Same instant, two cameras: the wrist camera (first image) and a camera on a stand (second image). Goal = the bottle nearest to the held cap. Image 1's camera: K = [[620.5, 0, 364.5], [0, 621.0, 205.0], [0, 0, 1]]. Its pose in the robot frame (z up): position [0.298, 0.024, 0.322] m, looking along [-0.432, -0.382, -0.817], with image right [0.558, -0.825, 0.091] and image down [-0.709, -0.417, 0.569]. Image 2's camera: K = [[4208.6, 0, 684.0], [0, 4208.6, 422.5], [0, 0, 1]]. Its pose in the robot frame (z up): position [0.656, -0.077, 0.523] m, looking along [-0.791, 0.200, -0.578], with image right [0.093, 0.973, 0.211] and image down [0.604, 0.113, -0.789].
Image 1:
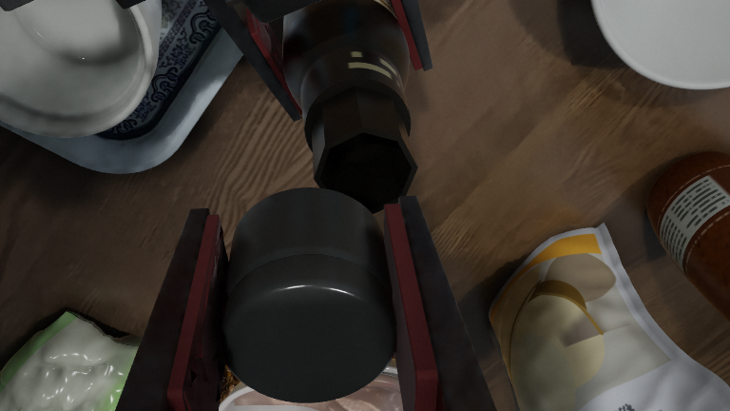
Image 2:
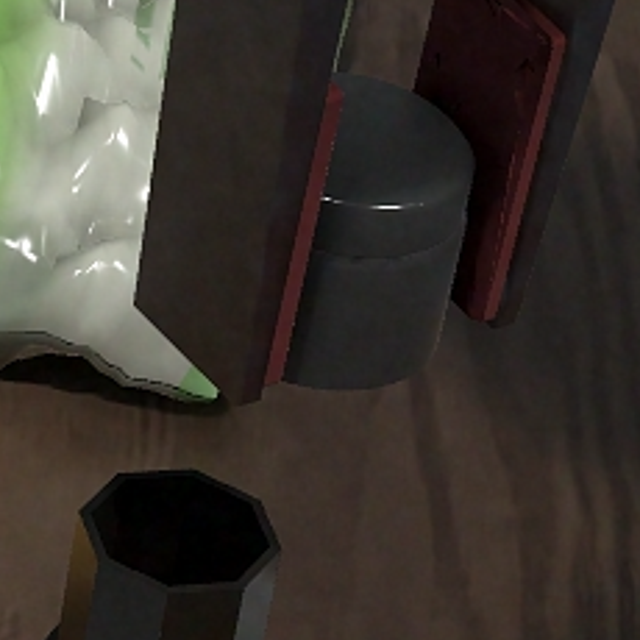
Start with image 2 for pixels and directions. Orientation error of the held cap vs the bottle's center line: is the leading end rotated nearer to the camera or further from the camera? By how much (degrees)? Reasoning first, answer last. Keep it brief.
If it were straight, the held cap would be seen about 55° from end-on
It's seen about 55° from end-on
Its tail end leans 55 - 55 = 0°
Final answer: 0 degrees
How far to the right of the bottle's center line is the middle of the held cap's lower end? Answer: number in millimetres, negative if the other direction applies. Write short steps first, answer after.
Leading end at (315, 314), bottle at (180, 529)
Gap along the axis ≈ 30.2 mm
Pushed straight on, it lands at (277, 504)
Its miss has a component of 91.1 px to the right
Scale that way ≈ 7.91 px/mm
Offset = 91.1 / 7.91 = 11.5 mm
Final answer: 11.5
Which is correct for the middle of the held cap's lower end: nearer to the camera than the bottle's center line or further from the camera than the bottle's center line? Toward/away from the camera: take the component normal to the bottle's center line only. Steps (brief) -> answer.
Image 2: leading end at (315, 314), bottle at (180, 529)
Image 1: leading end at (309, 251), bottle at (366, 173)
Let g be the gap along the axis, d the offset away from image 2's camera, and s the offset to the right in image 2
s ≈ 11.5 mm
In image 2 it looks 29.1 mm out along the axis: 0.79 g + 0.62 d - 0.01 s = 29.1
In image 1 it looks -14.2 mm across the axis (right is positive): -0.76 d - 0.65 s = -14.2
Solving: g = 30.0 mm, d = 8.8 mm
Final answer: Further
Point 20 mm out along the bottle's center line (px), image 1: (374, 221)
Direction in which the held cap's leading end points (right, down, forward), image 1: [-0.08, -0.57, 0.82]
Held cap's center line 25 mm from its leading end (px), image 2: (351, 147)
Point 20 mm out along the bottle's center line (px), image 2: (203, 404)
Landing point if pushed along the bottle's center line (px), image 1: (306, 173)
